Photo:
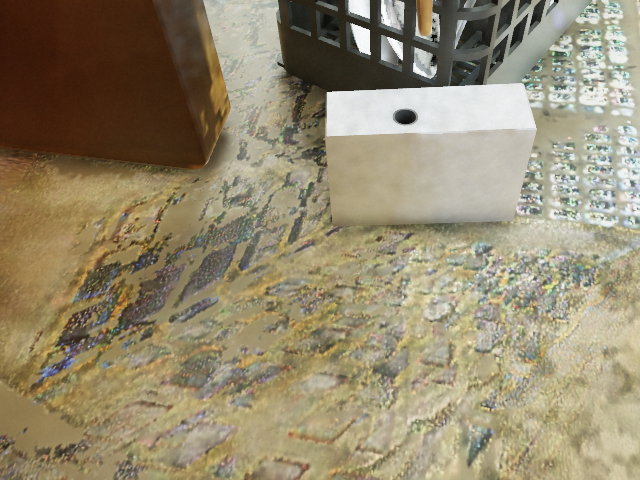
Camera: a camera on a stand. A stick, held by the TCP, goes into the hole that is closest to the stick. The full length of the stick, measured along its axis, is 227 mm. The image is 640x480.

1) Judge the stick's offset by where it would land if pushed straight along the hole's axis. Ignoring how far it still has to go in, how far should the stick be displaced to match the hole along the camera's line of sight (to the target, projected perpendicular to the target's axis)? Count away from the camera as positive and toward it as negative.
+1.6 mm

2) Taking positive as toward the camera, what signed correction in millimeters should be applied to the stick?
-1.6 mm
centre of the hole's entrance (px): (405, 116)
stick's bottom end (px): (425, 32)
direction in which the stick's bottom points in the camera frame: [0.15, 0.63, 0.76]
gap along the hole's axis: 28.2 mm
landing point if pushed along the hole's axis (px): (419, 121)
